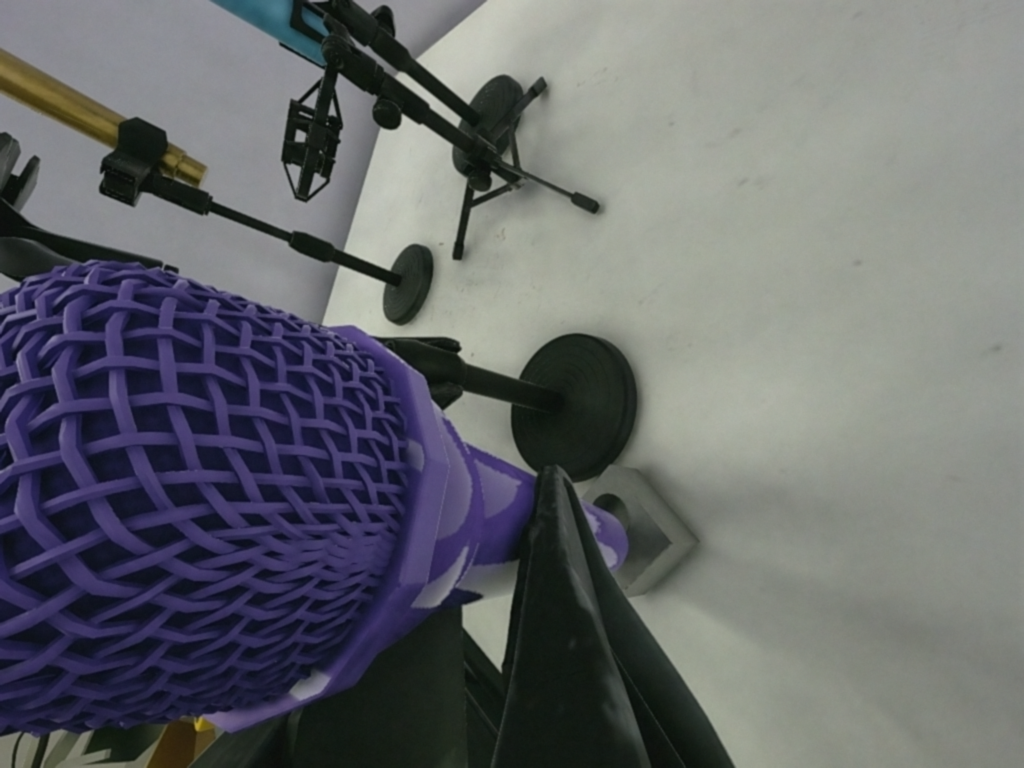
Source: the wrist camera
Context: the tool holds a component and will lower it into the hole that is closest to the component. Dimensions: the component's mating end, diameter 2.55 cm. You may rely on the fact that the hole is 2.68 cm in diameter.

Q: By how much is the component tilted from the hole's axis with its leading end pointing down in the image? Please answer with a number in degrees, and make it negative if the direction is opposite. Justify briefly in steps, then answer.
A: Leading end at [604, 543]
50 mm back along its center line: [579, 539]
If it were straight, that would be at [540, 546]
The difference has a component of 6.9 px up in the image
At about 2.37 px/mm, that's 6.9 / 2.37 = 2.9 mm
Its back end leans asin(2.9 / 50) = 3° that way, so its leading end points down in the image
Answer: 3
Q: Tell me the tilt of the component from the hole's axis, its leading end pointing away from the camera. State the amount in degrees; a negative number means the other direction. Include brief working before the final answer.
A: If it were straight, the component would be seen about 36° from end-on
It's seen about 12° from end-on
Its back end leans 36 - 12 = 24° toward the camera, so its leading end points away from the camera
Answer: 24
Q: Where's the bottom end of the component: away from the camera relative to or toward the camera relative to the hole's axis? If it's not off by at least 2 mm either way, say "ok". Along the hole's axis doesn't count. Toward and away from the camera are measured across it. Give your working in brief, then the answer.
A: Leading end at [604, 543], hole at [608, 517]
Gap along the axis ≈ 12.2 mm
Pushed straight in, it lands at [617, 542]
Its miss has a component of 7.1 px toward the camera
Scale that way ≈ 1.49 px/mm
Offset = 7.1 / 1.49 = 4.8 mm
Answer: Toward
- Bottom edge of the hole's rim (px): [610, 542]
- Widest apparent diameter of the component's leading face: 51 px
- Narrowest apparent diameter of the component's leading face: 46 px
